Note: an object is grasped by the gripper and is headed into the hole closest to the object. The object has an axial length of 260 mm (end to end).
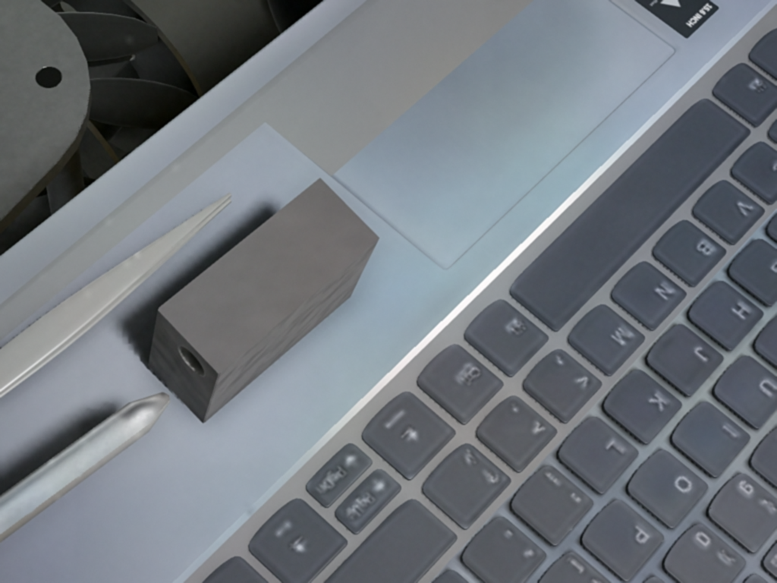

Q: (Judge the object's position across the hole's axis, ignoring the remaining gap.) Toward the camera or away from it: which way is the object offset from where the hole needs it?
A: Toward
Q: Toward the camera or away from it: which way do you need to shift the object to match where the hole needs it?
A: Away
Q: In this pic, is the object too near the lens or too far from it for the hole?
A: Too near
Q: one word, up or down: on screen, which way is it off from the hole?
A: down
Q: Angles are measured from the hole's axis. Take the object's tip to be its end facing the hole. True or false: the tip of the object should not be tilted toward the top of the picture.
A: False
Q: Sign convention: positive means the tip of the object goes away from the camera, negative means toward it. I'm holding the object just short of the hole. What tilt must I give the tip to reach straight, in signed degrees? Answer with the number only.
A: -11
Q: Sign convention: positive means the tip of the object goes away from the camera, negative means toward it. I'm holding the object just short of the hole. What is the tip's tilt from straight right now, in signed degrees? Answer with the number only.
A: 11
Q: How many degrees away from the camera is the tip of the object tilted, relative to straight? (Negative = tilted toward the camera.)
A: 11°
